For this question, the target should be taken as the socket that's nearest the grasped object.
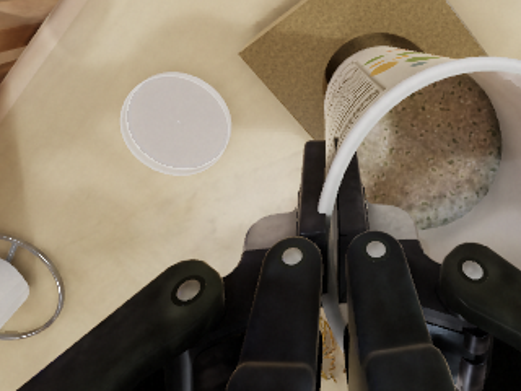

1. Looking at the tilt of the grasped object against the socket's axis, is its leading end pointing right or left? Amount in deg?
left, 7 deg
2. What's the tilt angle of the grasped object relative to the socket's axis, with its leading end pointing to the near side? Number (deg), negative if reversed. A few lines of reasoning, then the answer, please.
Leading end at (384, 106)
50 mm back along its center line: (397, 123)
If it were straight, that would be at (390, 149)
The difference has a component of 22.3 px to the near side
At about 1.57 px/mm, that's 22.3 / 1.57 = 14.2 mm
Its tail end leans asin(14.2 / 50) = 16° that way, so its leading end points to the far side
So: -16
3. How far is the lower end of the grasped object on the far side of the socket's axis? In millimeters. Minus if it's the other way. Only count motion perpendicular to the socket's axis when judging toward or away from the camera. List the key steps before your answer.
Leading end at (384, 106), socket at (379, 87)
Gap along the axis ≈ 27.0 mm
Pushed straight in, it lands at (381, 89)
Its miss has a component of 1.5 px to the far side
Scale that way ≈ 1.2 px/mm
Offset = 1.5 / 1.2 = 1.2 mm
So: 1.2
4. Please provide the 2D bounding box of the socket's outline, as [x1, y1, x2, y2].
[322, 32, 436, 139]
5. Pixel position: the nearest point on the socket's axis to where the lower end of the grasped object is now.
(382, 104)
